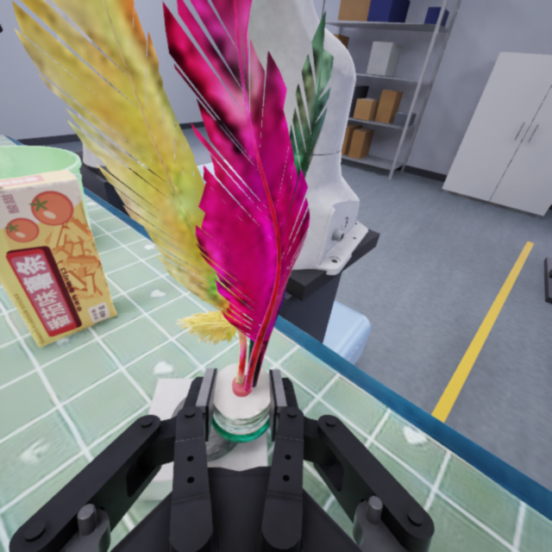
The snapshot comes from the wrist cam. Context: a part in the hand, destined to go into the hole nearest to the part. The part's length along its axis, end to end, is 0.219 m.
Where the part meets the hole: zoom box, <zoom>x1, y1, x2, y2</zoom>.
<zoom>120, 212, 460, 552</zoom>
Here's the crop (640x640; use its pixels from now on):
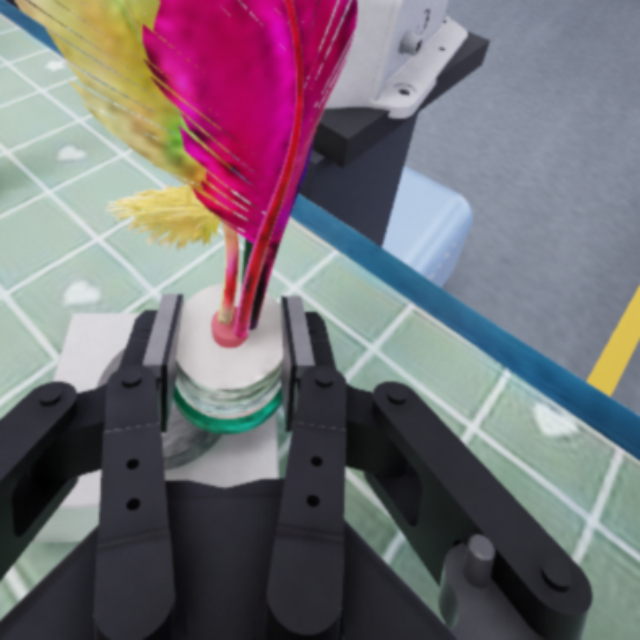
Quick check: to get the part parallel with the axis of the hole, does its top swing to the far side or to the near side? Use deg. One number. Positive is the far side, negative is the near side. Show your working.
If it were straight, the part would be seen about 29° from end-on
It's seen about 28° from end-on
Its top leans 29 - 28 = 1° to the near side, so its bottom points to the far side
Final answer: 1
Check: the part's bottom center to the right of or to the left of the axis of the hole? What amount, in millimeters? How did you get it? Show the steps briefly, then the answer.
Bottom at [230, 372], hole at [166, 393]
Gap along the axis ≈ 17.1 mm
Pushed straight in, it lands at [229, 396]
Its miss has a component of 63.2 px right
Scale that way ≈ 2.8 px/mm
Offset = 63.2 / 2.8 = 22.6 mm
Final answer: Right, 22.6 mm
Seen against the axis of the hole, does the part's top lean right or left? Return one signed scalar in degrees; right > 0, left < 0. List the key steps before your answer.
Bottom at [230, 372]
50 mm back along its center line: [230, 283]
If it were straight, that would be at [233, 281]
The difference has a component of 3.6 px left
At about 3.42 px/mm, that's 3.6 / 3.42 = 1.1 mm
Its top leans asin(1.1 / 50) = 1° that way, so its bottom points right
Final answer: -1
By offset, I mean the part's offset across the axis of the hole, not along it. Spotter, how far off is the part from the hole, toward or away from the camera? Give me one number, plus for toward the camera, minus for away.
+4.2 mm
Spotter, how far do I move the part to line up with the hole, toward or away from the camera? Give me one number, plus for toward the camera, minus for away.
-4.2 mm
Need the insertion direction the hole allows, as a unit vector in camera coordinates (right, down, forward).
[-0.09, 0.80, 0.59]
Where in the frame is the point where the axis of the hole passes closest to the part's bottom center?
[164, 368]
